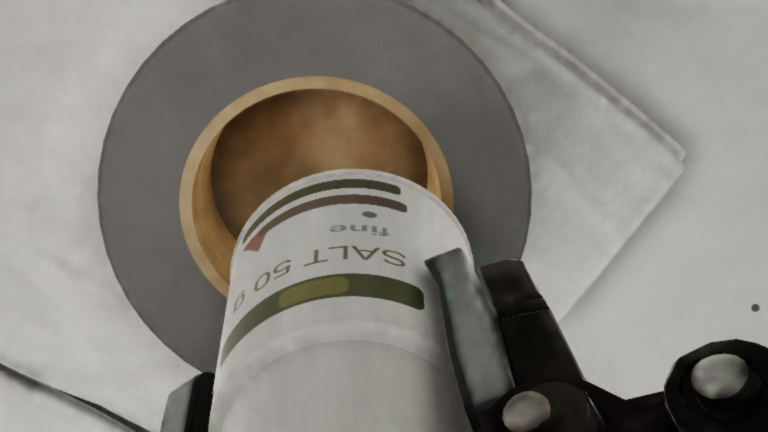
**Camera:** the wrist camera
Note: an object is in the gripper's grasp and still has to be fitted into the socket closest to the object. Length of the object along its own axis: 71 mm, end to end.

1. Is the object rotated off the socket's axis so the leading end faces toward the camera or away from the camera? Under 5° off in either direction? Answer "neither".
Toward

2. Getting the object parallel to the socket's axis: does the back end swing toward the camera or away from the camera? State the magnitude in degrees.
Toward, 9°

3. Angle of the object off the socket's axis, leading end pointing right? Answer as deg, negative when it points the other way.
0

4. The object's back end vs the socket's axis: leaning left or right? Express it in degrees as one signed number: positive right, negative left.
0

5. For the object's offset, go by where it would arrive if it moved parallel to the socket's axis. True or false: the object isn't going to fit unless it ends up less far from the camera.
True

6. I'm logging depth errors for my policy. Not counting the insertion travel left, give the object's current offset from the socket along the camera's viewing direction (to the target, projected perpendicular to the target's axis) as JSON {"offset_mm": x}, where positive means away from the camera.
{"offset_mm": 9}

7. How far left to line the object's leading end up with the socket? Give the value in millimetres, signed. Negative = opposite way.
7

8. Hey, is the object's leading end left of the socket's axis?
No

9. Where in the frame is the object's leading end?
[352, 274]

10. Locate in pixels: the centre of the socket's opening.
[317, 207]

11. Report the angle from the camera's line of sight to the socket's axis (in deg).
14°

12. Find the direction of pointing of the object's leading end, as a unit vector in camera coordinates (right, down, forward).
[-0.04, -0.40, 0.92]

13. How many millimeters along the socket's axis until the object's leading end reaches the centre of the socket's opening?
Hard to tell from nearly end-on: about 0 to 19 mm. A look from the side would settle it.

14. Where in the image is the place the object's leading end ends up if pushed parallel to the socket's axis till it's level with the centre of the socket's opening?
[351, 251]

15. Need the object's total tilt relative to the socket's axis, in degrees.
9°
